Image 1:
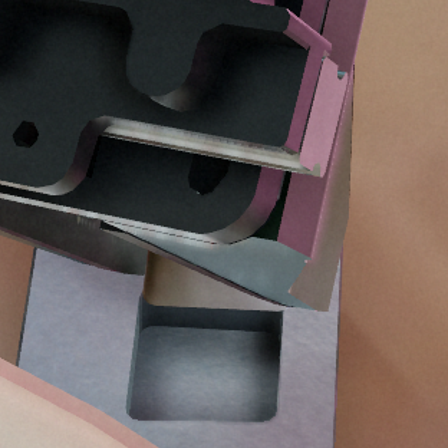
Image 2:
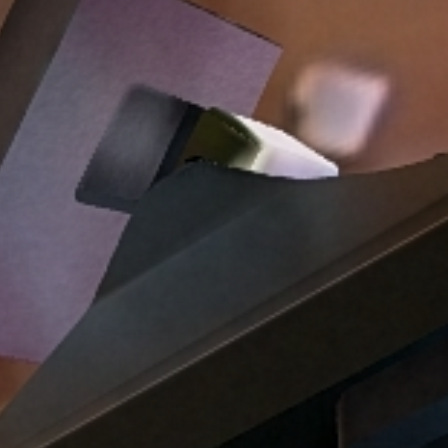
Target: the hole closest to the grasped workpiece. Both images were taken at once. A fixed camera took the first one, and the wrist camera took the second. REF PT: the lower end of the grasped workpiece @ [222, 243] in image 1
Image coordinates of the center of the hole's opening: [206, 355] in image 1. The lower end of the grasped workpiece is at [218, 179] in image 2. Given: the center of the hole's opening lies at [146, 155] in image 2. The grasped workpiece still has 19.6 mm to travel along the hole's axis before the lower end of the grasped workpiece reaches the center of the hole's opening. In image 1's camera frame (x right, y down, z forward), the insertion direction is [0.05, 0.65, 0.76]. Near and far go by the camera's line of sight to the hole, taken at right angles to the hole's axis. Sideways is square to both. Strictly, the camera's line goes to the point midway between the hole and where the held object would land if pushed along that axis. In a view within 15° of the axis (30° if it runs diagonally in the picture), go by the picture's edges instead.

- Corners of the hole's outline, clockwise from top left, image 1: [139, 283], [284, 294], [276, 430], [124, 418]
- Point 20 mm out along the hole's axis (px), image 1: [210, 263]
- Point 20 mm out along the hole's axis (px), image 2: [203, 198]
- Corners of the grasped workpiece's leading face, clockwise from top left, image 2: [207, 101], [288, 133], [229, 253], [144, 228]
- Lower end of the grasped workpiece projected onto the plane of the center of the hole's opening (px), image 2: [161, 138]
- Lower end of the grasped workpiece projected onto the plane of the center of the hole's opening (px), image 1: [217, 334]

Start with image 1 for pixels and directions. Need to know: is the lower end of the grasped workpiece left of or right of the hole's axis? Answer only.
Right

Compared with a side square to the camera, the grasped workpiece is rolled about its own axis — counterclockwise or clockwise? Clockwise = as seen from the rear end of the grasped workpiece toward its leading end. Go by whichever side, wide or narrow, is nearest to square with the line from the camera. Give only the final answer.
Counterclockwise

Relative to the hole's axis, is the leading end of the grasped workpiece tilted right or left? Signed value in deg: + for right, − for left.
-4

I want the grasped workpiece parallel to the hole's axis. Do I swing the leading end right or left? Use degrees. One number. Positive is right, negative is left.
4

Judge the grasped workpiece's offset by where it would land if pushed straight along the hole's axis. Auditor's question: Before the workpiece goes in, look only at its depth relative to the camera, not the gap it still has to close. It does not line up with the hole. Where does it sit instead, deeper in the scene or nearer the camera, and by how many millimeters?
Deeper in the scene, 3.6 mm

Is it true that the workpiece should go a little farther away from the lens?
No

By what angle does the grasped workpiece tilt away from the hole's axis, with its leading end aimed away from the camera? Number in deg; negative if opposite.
1

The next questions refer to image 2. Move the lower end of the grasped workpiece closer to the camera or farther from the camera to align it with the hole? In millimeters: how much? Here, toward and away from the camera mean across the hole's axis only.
Closer, 0.5 mm

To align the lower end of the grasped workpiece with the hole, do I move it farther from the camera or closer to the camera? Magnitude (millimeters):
Closer, 0.5 mm
